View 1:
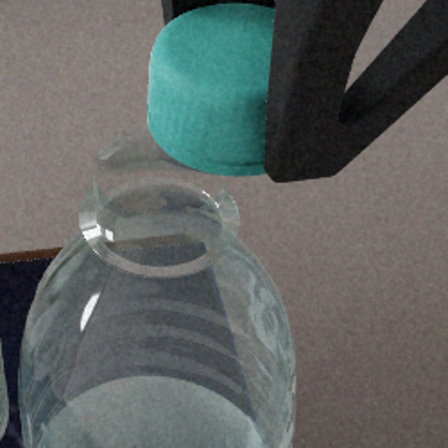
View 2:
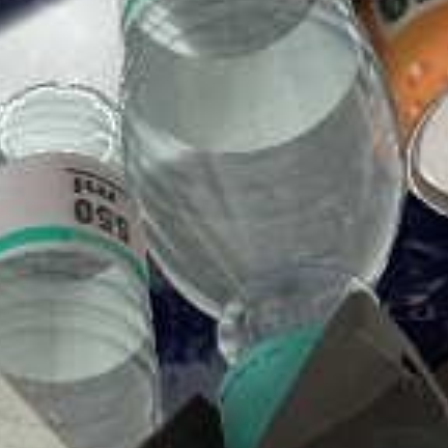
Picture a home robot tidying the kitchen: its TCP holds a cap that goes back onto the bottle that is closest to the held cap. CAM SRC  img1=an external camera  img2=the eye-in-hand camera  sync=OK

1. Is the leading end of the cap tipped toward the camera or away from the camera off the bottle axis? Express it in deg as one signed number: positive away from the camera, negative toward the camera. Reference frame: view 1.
0
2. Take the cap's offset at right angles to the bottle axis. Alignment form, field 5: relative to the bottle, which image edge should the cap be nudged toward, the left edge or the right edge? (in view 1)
Left edge
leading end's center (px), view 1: (232, 119)
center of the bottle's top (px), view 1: (158, 213)
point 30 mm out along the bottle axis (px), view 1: (160, 96)
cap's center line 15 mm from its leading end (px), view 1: (238, 54)
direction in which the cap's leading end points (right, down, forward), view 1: [0.07, 0.74, 0.67]
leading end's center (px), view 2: (310, 388)
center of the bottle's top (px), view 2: (300, 330)
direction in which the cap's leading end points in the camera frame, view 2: [-0.18, -0.71, 0.68]
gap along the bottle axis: 24.2 mm
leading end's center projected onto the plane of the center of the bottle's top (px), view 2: (288, 285)
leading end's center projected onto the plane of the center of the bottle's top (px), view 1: (225, 212)
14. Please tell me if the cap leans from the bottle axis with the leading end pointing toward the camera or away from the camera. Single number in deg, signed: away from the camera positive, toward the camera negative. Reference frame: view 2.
1
